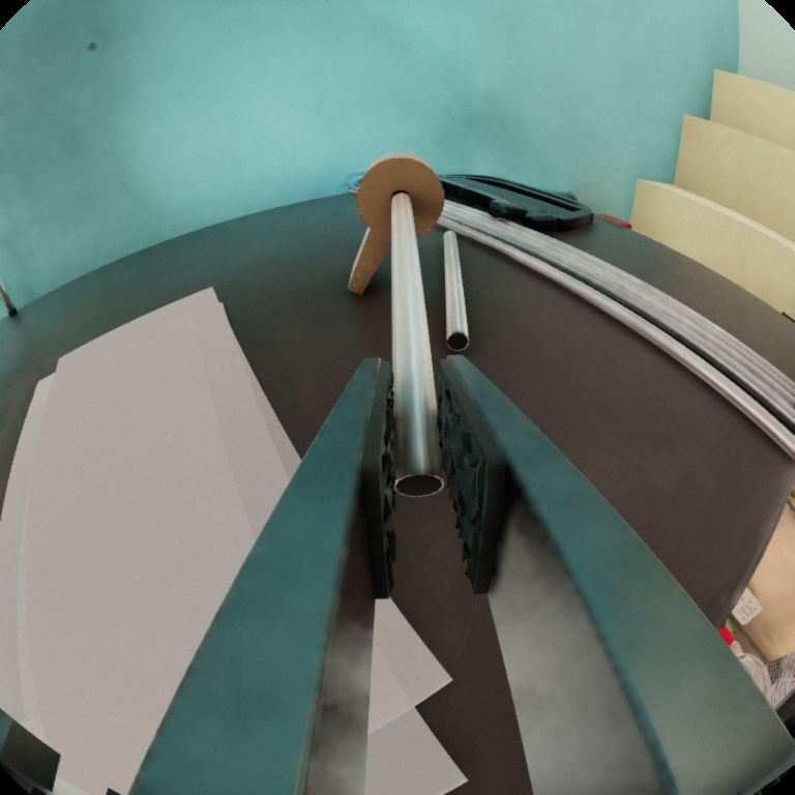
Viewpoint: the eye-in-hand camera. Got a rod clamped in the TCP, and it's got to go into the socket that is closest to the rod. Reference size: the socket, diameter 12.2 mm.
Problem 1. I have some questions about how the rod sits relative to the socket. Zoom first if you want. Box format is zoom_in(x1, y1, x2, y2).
zoom_in(340, 160, 450, 270)
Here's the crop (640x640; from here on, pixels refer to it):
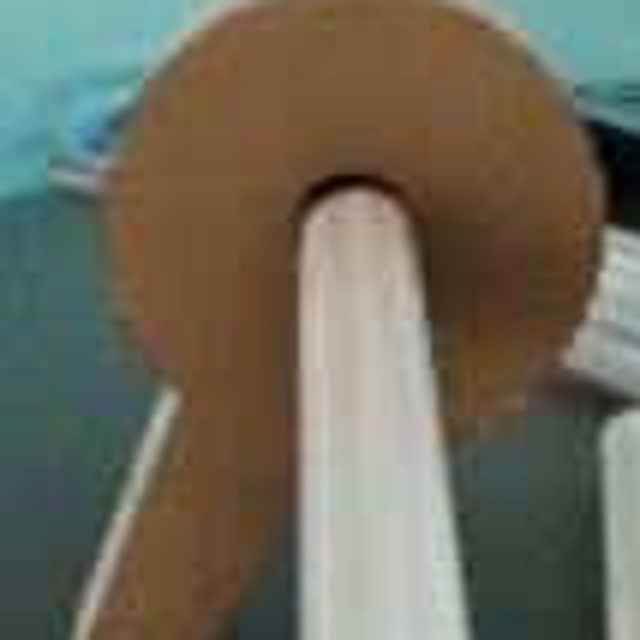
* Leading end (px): (356, 240)
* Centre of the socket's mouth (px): (352, 229)
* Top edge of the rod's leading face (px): (357, 187)
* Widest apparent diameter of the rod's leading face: 115 px
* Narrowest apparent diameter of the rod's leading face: 104 px
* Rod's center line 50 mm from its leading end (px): (371, 442)
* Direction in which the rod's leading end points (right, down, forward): [-0.02, -0.76, 0.65]
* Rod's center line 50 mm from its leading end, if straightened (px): (367, 370)
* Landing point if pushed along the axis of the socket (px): (356, 231)
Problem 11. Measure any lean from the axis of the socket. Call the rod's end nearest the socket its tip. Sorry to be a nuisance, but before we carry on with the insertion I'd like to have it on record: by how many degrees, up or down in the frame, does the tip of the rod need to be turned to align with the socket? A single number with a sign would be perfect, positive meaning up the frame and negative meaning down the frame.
-7.3°
